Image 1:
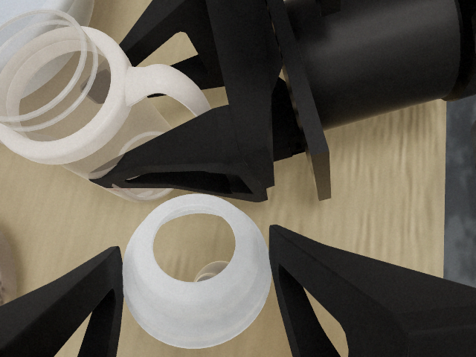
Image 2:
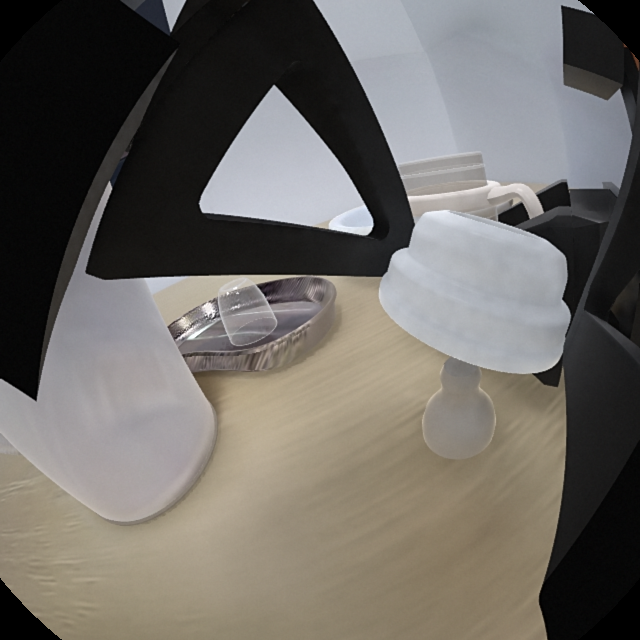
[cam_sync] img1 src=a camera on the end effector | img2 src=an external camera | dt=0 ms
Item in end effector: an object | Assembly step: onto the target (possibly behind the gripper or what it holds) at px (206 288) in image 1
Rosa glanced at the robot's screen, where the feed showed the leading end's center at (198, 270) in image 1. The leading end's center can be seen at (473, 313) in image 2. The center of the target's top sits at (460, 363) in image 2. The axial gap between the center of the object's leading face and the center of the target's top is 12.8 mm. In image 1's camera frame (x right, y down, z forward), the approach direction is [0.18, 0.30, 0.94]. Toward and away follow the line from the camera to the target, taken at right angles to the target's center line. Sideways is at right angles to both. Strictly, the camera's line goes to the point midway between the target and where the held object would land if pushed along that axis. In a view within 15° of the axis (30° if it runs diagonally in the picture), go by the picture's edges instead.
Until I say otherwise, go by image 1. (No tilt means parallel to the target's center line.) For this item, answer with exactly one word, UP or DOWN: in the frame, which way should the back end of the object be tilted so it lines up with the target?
DOWN
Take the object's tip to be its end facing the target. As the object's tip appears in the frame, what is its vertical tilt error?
Tip tilted down
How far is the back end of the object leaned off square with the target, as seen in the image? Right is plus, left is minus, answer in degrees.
12.1°
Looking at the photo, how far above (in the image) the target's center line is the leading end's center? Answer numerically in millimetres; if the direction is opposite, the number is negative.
6.1
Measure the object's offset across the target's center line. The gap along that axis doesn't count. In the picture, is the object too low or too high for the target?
It's too high in the picture.
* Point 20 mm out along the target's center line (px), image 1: (190, 287)
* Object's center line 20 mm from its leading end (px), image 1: (195, 246)
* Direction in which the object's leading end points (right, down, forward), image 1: [-0.04, 0.57, 0.82]
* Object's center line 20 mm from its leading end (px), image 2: (494, 239)
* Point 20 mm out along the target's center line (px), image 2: (457, 298)
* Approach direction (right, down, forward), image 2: [0.29, 0.85, 0.44]
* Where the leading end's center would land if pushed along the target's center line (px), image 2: (473, 352)
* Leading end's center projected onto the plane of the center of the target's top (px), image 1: (207, 272)
